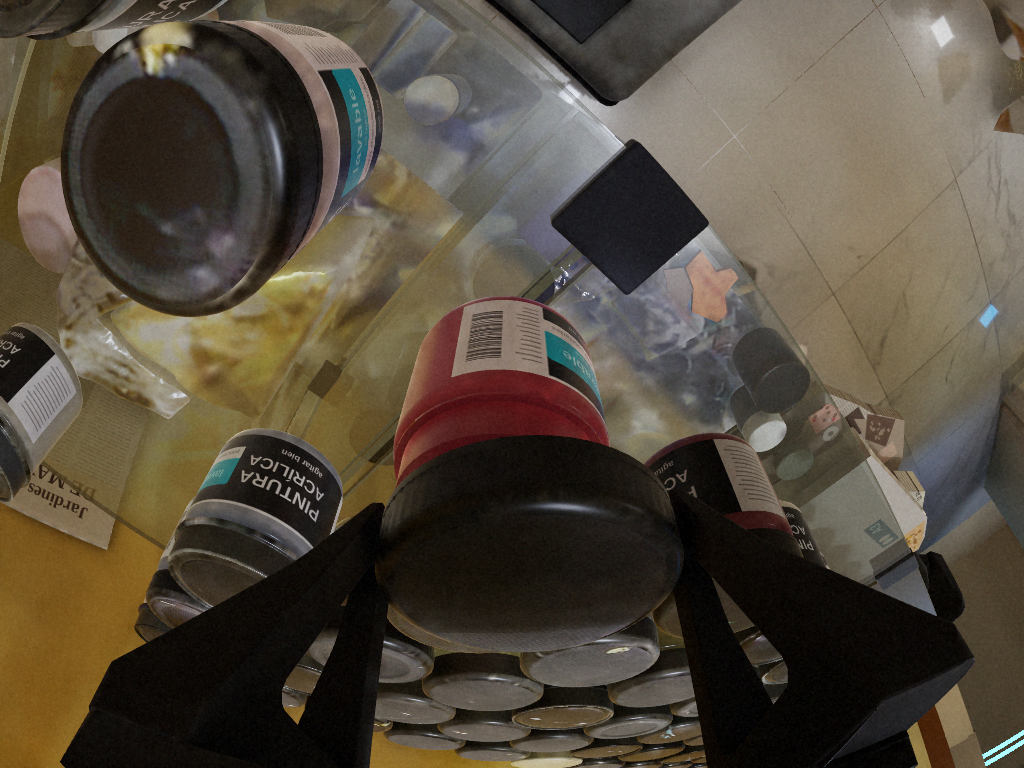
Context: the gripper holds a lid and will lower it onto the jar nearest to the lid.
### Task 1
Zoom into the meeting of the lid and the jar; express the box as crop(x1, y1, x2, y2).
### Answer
crop(260, 160, 810, 710)
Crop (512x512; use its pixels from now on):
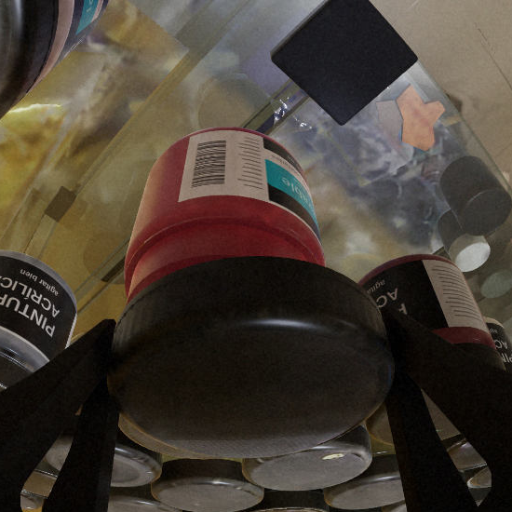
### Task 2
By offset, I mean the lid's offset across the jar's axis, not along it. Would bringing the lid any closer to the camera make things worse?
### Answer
Yes
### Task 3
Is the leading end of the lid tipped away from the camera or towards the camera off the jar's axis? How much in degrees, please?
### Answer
1° away
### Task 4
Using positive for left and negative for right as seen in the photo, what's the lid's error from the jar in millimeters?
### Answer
-7.4 mm
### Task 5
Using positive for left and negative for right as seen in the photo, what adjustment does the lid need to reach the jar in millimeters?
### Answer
+7.4 mm
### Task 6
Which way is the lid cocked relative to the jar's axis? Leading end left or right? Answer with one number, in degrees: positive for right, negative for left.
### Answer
-1
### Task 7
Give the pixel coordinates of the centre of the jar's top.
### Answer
(223, 327)
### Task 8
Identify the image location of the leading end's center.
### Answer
(249, 356)
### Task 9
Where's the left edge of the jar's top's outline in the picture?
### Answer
(125, 324)
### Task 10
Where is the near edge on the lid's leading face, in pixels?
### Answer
(254, 255)
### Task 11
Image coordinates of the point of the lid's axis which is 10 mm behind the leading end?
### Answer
(251, 389)
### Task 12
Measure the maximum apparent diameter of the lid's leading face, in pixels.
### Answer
270
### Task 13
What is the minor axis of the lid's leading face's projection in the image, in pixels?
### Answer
162
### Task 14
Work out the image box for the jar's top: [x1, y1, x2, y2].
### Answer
[125, 254, 323, 379]
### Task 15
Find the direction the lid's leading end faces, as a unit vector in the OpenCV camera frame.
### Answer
[-0.02, -0.59, 0.81]
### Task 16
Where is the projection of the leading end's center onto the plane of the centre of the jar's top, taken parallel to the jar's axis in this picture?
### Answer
(248, 296)
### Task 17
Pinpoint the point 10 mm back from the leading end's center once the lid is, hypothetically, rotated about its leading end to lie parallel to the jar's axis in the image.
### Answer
(250, 389)
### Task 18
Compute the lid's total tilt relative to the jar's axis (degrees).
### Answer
2
